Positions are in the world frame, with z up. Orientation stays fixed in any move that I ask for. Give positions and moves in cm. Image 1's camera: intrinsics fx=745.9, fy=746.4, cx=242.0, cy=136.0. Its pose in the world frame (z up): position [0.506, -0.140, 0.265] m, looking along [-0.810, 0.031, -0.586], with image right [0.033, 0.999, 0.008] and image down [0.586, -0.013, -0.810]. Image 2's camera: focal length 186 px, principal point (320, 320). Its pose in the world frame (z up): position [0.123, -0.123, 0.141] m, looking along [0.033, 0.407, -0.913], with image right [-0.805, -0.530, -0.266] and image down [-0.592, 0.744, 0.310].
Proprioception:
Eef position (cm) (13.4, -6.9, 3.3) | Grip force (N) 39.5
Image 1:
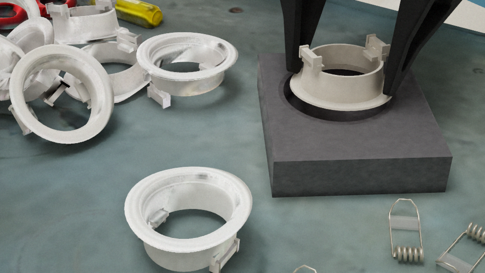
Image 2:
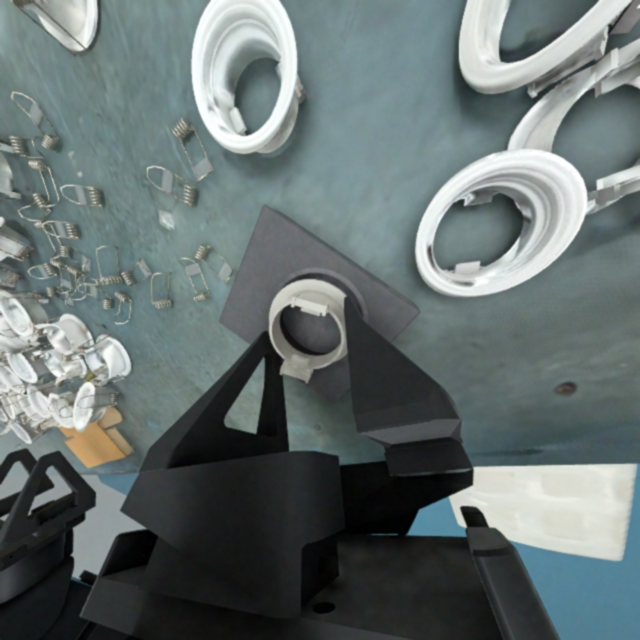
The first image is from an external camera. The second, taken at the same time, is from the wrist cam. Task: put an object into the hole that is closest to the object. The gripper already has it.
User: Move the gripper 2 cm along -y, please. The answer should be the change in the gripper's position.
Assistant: (0.0, -2.0, 0.0)
